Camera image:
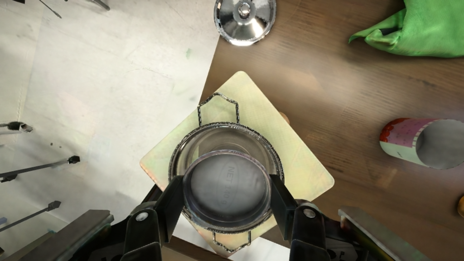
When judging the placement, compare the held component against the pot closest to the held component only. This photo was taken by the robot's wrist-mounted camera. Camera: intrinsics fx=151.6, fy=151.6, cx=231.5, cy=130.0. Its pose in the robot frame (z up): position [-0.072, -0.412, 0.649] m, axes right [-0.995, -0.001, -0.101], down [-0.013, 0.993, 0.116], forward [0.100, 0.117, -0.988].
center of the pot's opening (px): [223, 180]
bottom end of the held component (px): [227, 186]
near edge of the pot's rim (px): [240, 126]
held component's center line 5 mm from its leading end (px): [227, 190]
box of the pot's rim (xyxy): [170, 124, 282, 232]
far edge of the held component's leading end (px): [217, 215]
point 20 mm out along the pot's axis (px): [219, 192]
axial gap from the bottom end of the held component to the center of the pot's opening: 1.0 cm
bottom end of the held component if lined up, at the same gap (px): [221, 185]
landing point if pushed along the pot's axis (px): [229, 180]
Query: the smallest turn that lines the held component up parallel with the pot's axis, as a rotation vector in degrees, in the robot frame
[8, 4, 0]
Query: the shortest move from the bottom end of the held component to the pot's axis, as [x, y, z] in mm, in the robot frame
[4.3, 0.2, 0.0]
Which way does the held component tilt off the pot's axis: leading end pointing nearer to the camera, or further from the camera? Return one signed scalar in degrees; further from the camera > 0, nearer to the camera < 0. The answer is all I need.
-7
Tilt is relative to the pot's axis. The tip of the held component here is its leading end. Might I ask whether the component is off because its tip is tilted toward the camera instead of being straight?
Yes
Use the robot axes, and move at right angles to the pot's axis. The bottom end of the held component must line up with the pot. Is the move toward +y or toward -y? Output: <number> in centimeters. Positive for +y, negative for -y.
0.0
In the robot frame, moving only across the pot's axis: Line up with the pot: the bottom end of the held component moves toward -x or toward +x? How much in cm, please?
+x, 0.4 cm
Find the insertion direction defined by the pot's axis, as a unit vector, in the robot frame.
[0.00, 0.00, -1.00]
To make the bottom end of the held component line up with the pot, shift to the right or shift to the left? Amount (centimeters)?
left, 0.4 cm
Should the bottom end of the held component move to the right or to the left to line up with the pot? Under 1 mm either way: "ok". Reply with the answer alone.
left
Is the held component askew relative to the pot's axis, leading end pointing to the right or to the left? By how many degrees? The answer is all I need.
left, 6°
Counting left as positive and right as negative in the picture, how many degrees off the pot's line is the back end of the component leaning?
-6°
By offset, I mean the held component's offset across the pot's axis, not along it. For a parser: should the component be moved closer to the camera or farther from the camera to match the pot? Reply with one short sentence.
It should be moved farther from the camera.
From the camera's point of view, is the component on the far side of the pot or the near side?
The near side
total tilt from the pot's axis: 9°
